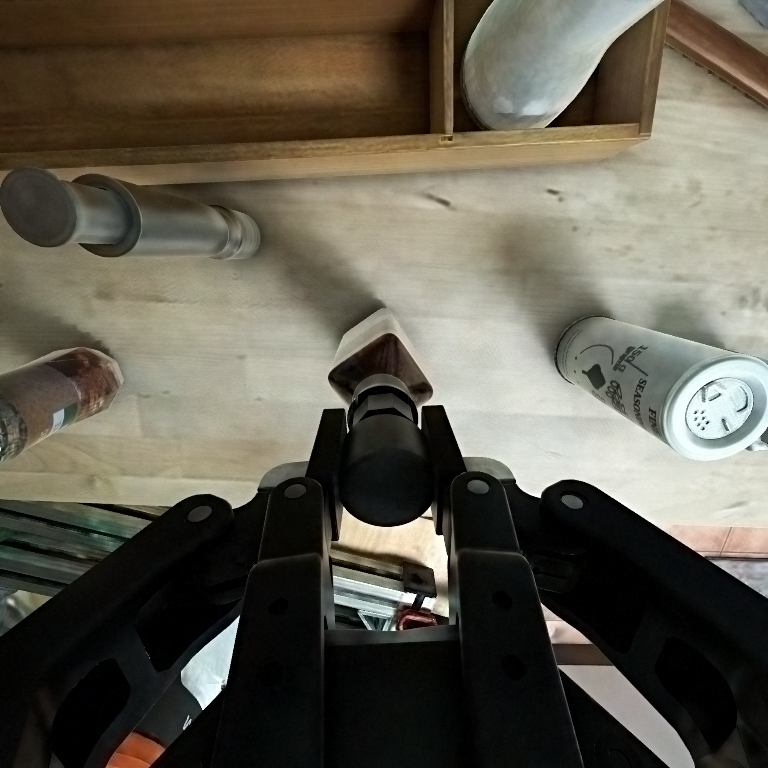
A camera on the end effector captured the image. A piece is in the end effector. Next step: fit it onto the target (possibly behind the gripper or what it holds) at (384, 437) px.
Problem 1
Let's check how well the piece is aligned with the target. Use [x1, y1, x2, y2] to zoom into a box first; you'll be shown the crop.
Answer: [320, 360, 460, 500]
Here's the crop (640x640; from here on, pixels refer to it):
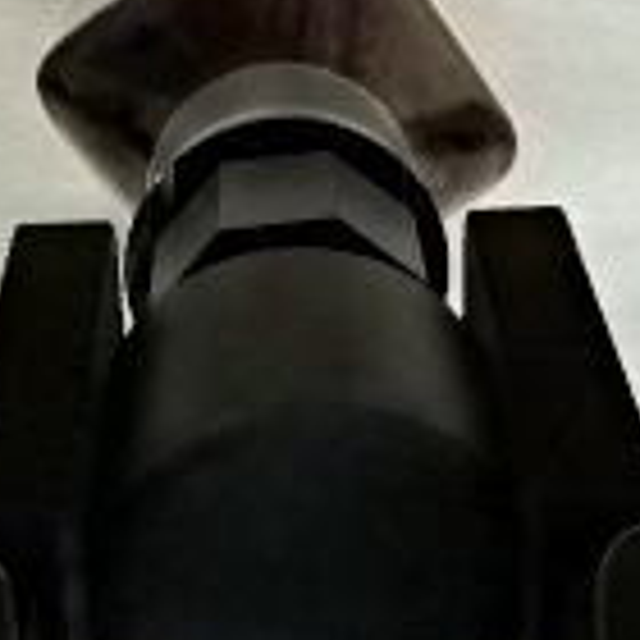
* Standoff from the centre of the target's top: 10.1 mm
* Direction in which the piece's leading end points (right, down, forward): [-0.02, -0.44, 0.90]
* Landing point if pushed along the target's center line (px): [295, 351]
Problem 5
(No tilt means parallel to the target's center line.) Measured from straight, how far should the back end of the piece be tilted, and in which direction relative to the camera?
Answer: 7°, toward the camera
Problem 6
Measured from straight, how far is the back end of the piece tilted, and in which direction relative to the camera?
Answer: 7°, away from the camera
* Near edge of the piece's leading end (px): [290, 246]
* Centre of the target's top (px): [293, 353]
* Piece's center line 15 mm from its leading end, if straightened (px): [305, 537]
